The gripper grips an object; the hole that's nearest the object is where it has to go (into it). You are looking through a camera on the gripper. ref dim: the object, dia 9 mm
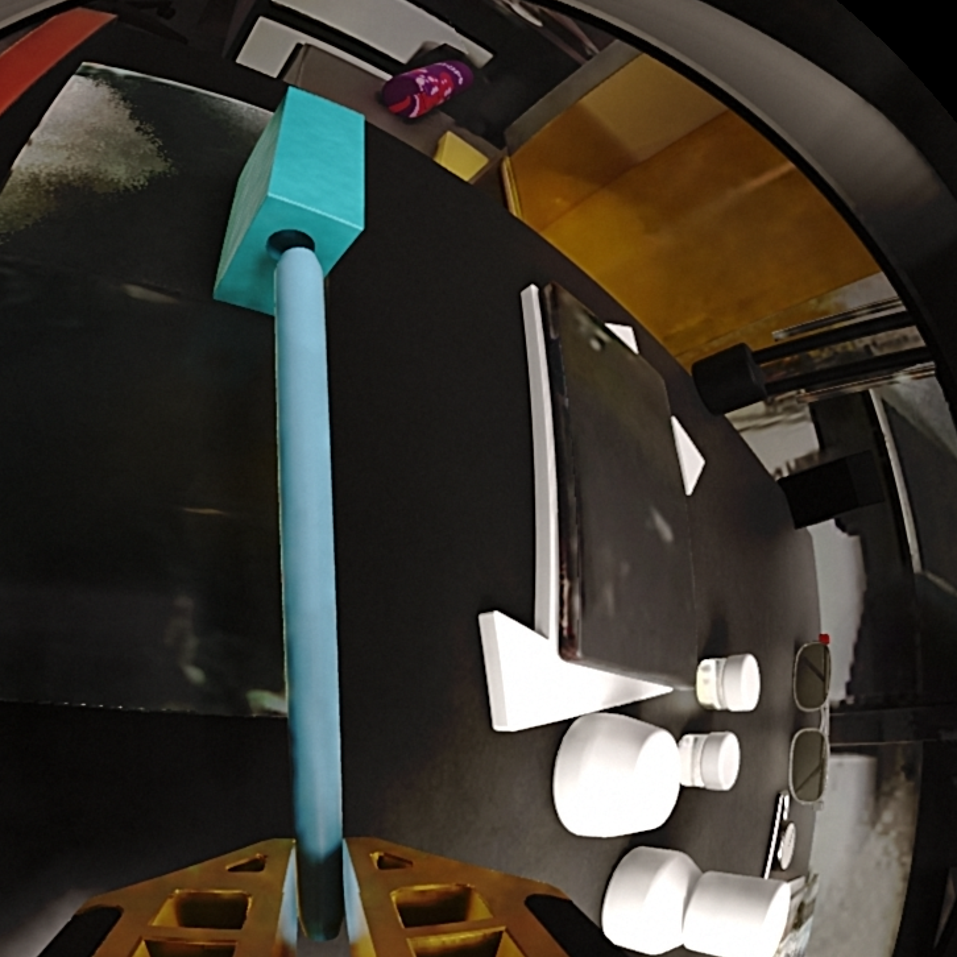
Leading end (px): (297, 258)
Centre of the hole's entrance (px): (290, 246)
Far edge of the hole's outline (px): (288, 263)
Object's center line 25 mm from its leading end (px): (301, 363)
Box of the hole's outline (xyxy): [265, 229, 315, 263]
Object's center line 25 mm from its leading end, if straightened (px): (288, 356)
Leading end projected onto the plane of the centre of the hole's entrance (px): (301, 227)
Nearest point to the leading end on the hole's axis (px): (286, 277)

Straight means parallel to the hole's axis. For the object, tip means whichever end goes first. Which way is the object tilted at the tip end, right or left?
Left

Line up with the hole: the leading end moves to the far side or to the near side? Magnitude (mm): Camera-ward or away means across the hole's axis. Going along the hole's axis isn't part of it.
Far side, 5.8 mm

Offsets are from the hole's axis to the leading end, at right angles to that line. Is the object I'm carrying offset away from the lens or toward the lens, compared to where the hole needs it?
It's offset toward the lens.

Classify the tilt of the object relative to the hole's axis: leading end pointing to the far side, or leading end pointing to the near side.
Near side

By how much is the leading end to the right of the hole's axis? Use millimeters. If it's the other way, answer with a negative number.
1.8

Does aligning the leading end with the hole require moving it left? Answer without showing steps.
Yes
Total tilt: 8°
